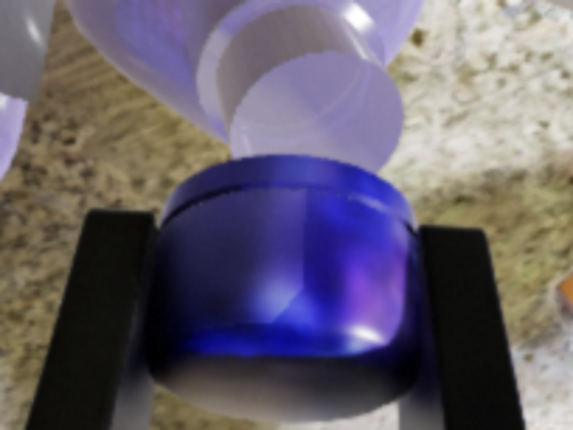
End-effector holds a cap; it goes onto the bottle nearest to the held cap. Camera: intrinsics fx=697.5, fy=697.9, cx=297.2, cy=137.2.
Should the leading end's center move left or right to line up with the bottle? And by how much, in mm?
8.3 mm right
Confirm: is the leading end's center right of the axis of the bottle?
no
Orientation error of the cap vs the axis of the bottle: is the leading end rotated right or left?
right
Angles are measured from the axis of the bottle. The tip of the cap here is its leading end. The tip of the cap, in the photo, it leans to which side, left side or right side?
right
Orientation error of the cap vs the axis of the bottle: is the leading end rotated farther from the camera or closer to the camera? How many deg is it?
14° closer
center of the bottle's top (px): [319, 133]
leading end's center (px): [289, 229]
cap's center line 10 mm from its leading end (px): [285, 306]
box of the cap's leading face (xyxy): [162, 153, 416, 286]
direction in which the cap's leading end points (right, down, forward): [0.03, -0.78, 0.62]
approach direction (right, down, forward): [-0.21, -0.54, 0.82]
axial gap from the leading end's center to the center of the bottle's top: 18.8 mm
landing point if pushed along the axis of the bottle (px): [262, 145]
